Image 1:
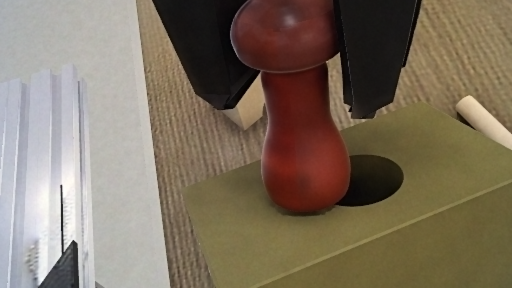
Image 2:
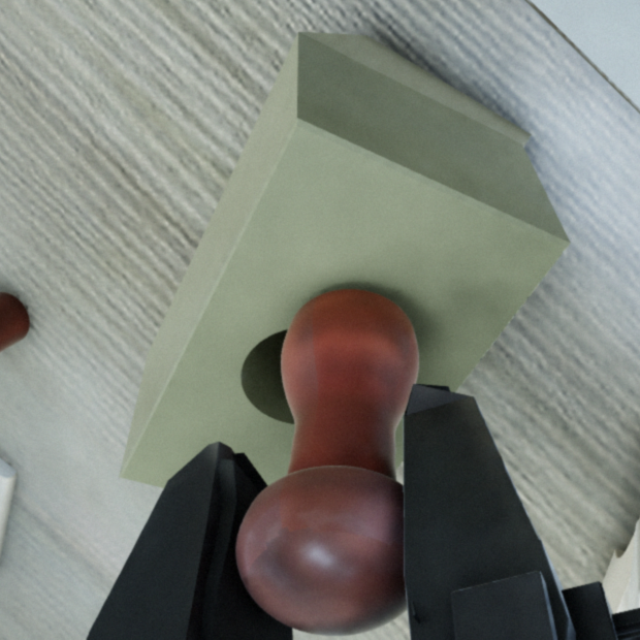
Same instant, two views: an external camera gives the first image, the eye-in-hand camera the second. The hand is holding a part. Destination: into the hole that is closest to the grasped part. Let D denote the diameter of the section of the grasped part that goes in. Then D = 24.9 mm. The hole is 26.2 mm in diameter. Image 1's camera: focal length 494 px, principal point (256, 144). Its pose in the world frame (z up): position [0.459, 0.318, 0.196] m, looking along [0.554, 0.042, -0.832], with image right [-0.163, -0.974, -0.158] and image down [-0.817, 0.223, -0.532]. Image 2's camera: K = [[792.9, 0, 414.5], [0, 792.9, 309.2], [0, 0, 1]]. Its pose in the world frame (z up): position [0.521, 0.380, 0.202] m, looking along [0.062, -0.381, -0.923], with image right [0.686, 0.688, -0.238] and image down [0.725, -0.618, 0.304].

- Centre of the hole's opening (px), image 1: (357, 178)
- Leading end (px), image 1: (307, 185)
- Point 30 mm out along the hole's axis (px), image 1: (343, 85)
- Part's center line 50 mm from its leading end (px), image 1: (287, 18)
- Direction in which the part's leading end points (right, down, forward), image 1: [0.15, 0.83, 0.54]
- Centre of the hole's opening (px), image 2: (308, 378)
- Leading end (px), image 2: (352, 337)
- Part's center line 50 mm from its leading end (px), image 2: (335, 567)
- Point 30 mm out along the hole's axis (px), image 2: (309, 498)
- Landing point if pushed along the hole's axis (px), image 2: (351, 330)
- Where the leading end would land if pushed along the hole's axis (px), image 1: (308, 192)
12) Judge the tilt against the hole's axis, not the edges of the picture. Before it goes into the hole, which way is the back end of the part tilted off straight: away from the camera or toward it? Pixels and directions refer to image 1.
The back end is tilted 4° toward the camera.
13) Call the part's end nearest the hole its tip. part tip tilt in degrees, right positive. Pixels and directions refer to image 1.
-4
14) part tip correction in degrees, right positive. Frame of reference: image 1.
4
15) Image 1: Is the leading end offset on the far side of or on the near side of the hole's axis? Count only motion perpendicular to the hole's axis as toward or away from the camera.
Near side
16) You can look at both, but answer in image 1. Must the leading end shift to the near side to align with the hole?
No
